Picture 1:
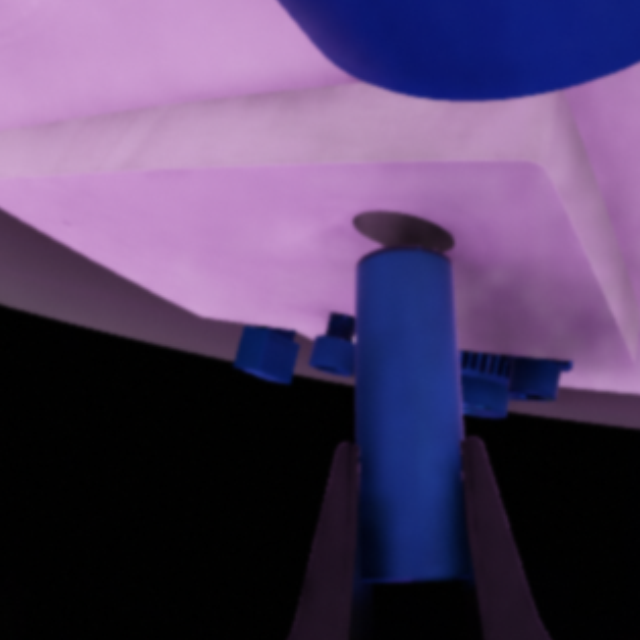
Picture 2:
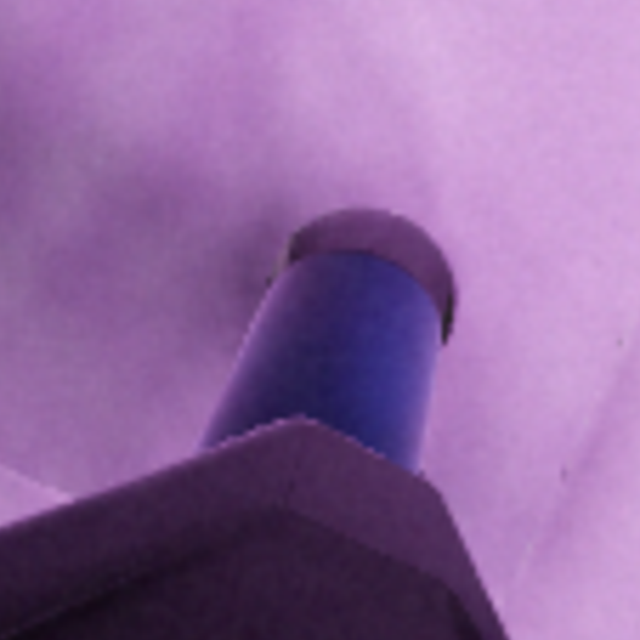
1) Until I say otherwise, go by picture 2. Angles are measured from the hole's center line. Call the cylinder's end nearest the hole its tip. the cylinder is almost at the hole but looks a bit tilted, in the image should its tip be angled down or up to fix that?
its tip should be angled down.

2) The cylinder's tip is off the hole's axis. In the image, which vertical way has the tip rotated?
Up

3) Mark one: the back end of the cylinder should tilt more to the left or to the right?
right

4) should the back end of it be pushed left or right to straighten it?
right

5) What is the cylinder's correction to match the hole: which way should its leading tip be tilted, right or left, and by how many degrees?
Left, 4 degrees

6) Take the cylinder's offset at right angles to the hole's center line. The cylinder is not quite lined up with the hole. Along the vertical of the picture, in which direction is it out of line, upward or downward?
Downward
